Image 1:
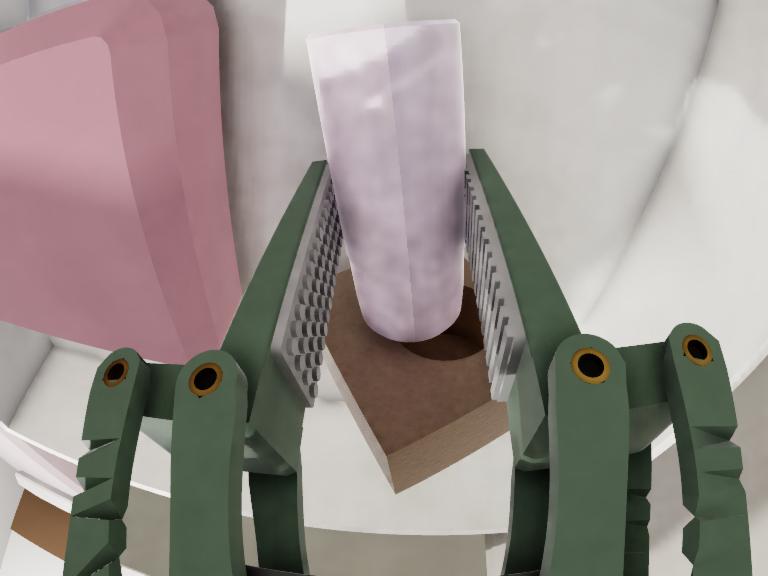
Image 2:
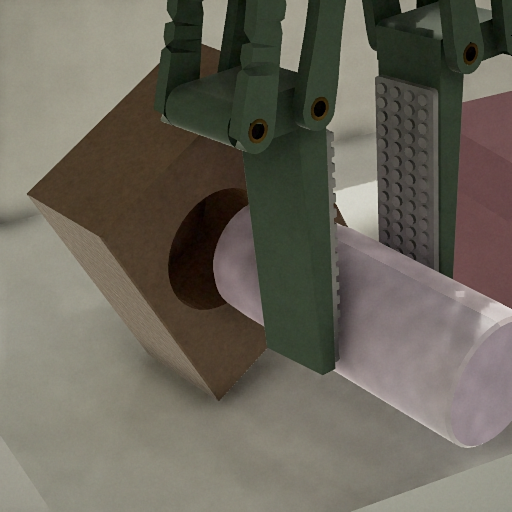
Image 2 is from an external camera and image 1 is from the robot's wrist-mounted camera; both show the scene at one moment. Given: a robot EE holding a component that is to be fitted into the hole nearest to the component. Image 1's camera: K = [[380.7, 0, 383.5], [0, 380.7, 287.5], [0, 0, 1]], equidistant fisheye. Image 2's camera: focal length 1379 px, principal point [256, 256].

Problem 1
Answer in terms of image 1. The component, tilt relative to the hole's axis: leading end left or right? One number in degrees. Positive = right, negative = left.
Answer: 1

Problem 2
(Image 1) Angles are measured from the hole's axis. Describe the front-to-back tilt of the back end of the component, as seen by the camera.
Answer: Leaning away from the camera

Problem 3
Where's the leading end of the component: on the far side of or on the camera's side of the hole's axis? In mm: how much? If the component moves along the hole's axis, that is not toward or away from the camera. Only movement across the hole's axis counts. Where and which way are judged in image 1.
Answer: Far side, 3.0 mm

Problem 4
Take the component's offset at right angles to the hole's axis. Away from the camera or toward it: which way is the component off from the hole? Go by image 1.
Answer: away
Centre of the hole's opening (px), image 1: [444, 317]
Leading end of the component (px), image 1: [411, 309]
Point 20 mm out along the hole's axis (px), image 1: [445, 275]
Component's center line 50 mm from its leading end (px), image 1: [399, 183]
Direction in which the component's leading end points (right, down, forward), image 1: [0.11, 0.77, 0.63]
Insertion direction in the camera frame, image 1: [0.10, 0.75, 0.66]
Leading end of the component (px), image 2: [253, 248]
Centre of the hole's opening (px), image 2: [219, 249]
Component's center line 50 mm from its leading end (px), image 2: [371, 314]
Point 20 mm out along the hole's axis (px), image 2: [263, 273]
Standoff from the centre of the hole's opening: 1.7 mm
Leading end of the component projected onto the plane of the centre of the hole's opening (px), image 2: [249, 247]
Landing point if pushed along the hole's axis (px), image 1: [412, 312]
